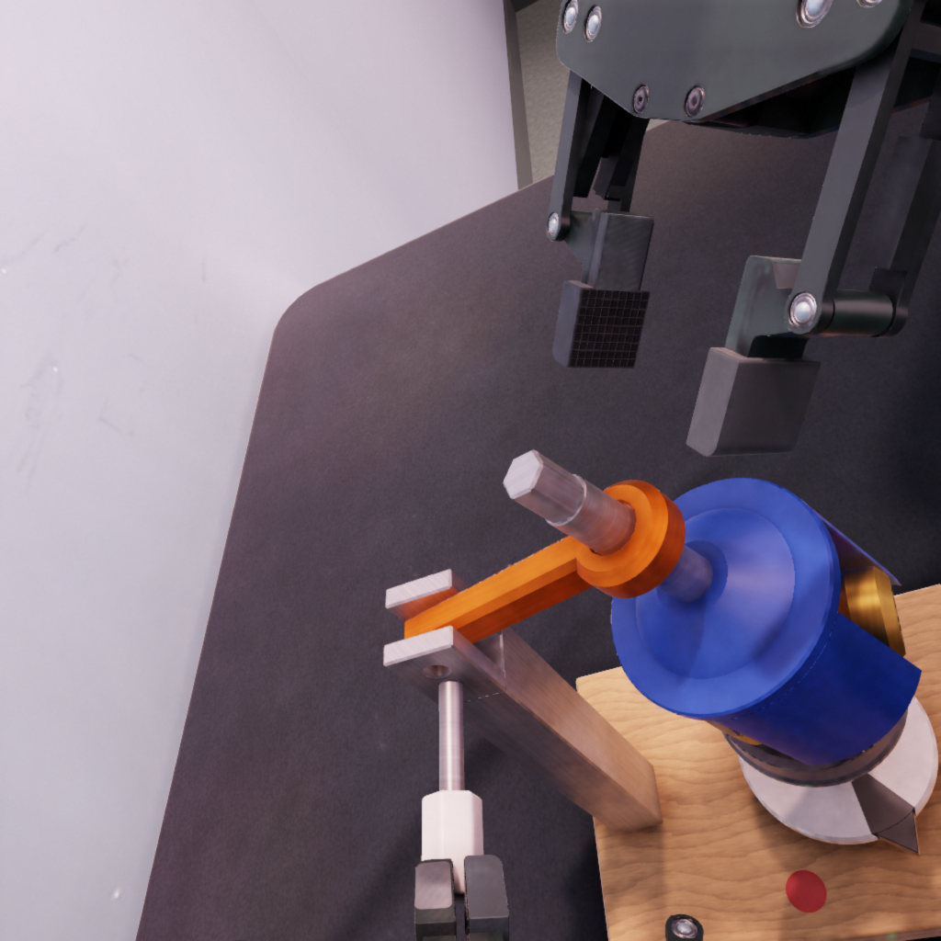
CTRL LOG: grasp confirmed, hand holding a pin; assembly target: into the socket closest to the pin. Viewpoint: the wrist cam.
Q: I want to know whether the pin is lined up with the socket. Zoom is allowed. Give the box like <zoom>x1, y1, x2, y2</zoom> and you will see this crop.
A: <zoom>360, 640, 510, 790</zoom>
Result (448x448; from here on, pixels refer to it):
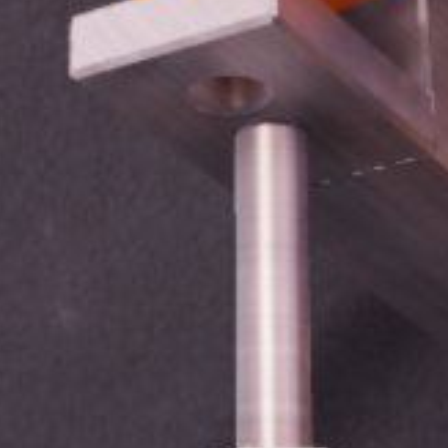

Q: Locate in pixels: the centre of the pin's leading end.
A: [270, 127]

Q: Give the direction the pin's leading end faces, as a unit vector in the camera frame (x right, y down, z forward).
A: [-0.03, -0.82, 0.58]

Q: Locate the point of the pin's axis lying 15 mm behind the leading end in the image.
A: [272, 301]

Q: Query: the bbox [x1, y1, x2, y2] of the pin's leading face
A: [235, 114, 305, 139]

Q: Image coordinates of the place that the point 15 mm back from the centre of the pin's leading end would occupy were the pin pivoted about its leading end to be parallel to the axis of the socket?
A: [272, 296]

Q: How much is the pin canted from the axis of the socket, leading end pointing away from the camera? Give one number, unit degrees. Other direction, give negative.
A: -4

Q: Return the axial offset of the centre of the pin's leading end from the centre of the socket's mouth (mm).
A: 1

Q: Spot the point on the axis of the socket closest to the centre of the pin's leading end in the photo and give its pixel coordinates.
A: [229, 106]

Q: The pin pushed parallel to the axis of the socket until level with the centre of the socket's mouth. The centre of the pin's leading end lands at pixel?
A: [270, 114]

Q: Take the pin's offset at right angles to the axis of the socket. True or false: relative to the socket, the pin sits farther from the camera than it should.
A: True

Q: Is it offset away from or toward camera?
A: Away

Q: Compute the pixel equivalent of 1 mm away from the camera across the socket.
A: 5.3

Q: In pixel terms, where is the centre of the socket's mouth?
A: [229, 94]

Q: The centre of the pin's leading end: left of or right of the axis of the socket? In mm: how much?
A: 3 mm right

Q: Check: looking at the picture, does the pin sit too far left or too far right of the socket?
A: Too far right
